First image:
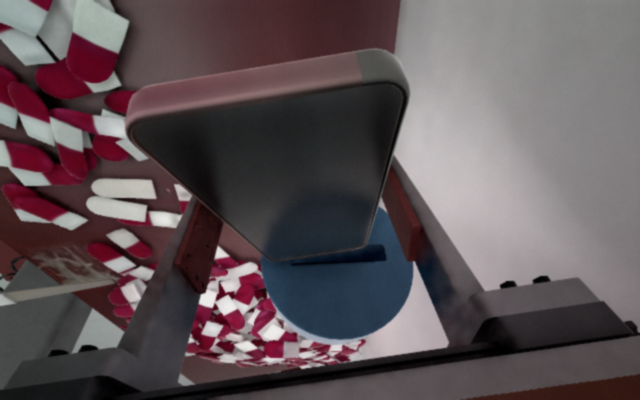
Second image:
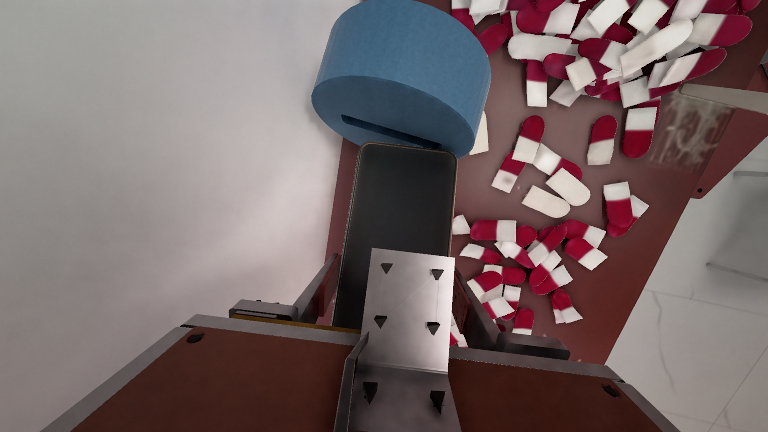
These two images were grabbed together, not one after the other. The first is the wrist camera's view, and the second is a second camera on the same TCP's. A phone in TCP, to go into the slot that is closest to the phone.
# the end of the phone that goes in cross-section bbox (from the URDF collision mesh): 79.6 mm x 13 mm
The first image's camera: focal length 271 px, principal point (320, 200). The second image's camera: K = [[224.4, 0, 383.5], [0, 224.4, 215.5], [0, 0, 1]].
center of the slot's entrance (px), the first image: (337, 254)
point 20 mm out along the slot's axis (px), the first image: (340, 245)
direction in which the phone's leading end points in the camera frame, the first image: [0.08, 0.42, 0.90]
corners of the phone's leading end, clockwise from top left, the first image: (275, 247), (357, 235), (360, 249), (276, 262)
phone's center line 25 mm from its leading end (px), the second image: (405, 177)
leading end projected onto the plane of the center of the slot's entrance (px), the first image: (317, 251)
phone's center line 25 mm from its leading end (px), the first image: (314, 239)
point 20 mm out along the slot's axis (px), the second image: (384, 156)
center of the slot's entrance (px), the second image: (391, 133)
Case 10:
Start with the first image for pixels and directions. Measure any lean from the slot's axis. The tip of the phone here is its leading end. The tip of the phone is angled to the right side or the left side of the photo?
It is angled to the right side.
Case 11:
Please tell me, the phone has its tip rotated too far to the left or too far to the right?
Too far to the right.
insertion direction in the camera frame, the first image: [-0.04, 0.54, 0.84]
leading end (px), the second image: (408, 148)
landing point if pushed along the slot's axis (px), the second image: (410, 140)
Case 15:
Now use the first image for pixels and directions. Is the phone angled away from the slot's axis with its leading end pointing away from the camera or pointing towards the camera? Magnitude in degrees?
8.8 deg away
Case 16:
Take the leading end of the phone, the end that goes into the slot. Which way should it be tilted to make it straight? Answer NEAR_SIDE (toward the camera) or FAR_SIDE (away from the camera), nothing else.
NEAR_SIDE
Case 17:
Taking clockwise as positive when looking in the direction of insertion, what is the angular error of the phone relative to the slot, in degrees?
-3.8°
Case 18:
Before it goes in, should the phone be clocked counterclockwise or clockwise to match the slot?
clockwise
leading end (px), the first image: (317, 248)
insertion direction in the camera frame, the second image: [0.27, -0.96, 0.04]
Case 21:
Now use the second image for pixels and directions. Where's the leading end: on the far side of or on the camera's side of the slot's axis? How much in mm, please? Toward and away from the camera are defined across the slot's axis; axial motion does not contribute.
3.8 mm to the far side
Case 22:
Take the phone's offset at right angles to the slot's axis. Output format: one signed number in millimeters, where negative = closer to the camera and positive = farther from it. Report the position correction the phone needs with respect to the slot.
-3.8
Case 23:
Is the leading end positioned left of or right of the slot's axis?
right
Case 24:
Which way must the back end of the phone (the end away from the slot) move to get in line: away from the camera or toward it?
Away from the camera
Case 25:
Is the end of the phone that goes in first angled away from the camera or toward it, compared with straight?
away
